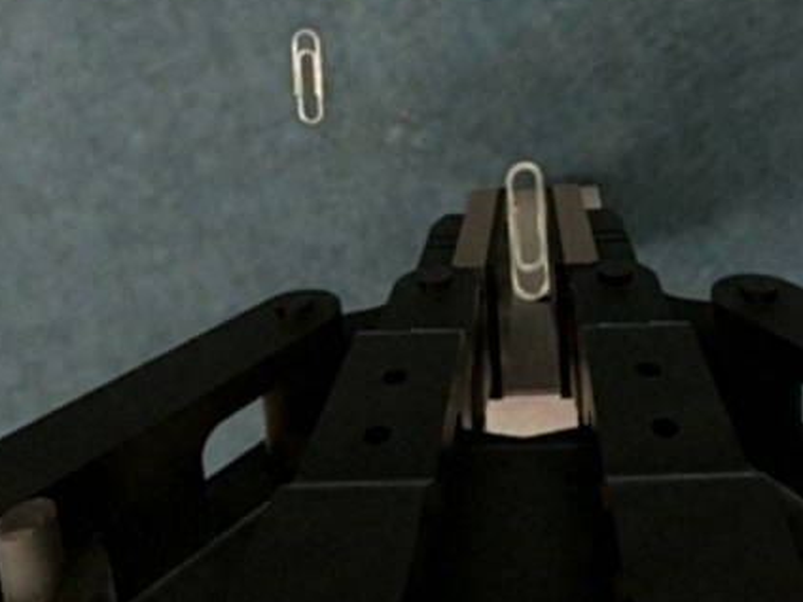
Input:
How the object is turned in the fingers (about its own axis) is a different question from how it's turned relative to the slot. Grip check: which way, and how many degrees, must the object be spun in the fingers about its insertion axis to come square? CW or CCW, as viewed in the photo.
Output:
CW 16°

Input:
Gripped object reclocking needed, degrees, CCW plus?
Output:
-16°

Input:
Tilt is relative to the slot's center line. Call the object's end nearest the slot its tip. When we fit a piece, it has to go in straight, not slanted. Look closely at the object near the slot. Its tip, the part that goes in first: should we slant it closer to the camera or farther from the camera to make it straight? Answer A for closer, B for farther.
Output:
A

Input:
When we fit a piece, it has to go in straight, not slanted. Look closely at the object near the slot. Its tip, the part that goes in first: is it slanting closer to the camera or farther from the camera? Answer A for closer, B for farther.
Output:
B

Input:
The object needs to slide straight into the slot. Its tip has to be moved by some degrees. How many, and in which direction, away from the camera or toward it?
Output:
5 degrees, toward the camera.

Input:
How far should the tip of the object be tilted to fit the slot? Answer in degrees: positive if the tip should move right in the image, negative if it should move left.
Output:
+2°

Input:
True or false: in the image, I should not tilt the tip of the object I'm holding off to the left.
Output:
True

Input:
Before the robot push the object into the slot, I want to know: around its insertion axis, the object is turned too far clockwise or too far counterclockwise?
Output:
Too far counterclockwise

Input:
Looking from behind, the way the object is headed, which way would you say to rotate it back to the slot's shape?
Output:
Clockwise.

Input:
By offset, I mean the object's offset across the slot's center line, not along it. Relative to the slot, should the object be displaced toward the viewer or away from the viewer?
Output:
Away from the viewer

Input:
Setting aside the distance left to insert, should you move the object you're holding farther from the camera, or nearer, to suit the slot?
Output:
Farther

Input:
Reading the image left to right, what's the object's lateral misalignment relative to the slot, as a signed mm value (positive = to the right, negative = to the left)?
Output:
-6.1 mm
